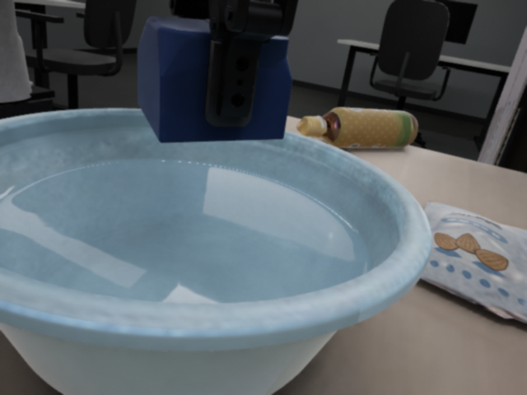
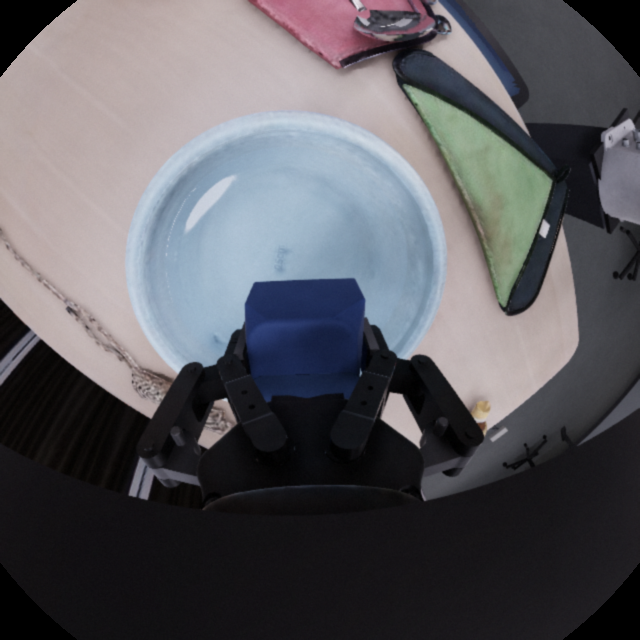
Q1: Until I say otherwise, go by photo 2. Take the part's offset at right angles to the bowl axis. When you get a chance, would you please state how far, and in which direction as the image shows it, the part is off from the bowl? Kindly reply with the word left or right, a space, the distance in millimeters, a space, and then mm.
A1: right 12.3 mm
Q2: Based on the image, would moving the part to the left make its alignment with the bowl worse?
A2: No
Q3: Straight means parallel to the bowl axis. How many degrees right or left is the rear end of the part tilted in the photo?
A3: 3.0° left.
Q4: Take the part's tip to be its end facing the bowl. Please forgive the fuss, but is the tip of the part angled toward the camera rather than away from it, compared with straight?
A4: No
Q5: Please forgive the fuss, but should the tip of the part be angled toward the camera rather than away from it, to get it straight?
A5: Yes
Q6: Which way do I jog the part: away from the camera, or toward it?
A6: toward
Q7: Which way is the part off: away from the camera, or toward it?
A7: away
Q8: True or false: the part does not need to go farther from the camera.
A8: True
